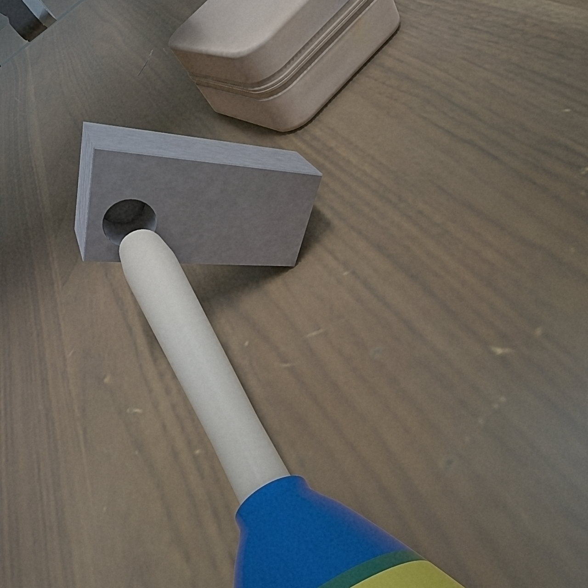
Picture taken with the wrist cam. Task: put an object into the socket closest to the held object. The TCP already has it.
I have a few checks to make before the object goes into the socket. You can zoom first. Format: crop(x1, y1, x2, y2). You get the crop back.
crop(50, 140, 270, 360)
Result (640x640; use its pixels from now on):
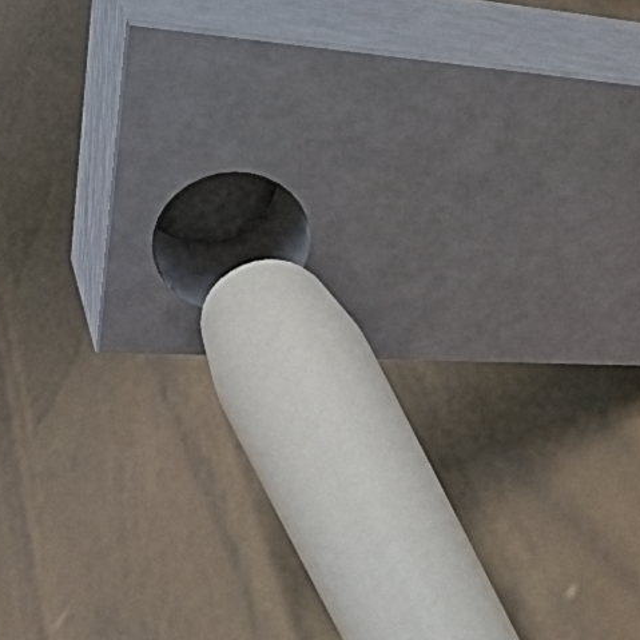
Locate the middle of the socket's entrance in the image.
(232, 243)
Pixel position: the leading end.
(258, 302)
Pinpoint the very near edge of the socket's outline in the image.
(204, 176)
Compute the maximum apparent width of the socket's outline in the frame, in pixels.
159
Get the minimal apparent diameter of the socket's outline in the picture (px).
138
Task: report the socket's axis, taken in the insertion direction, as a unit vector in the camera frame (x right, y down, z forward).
[-0.41, -0.55, 0.73]
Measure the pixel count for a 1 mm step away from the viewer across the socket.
7.6
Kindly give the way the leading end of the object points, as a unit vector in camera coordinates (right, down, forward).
[-0.46, -0.60, 0.66]
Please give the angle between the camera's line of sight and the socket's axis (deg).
29
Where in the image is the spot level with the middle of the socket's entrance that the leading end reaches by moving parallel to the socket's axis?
(244, 269)
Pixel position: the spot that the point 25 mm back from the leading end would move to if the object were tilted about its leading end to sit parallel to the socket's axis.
(308, 417)
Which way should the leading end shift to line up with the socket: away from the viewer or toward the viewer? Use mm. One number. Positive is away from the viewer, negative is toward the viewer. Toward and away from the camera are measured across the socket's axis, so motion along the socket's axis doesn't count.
-4
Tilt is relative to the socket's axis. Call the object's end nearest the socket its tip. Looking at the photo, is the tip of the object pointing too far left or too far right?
It's pointing too far left.
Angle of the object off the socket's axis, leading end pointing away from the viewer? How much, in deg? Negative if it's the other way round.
-5
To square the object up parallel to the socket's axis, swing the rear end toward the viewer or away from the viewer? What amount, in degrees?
5° toward
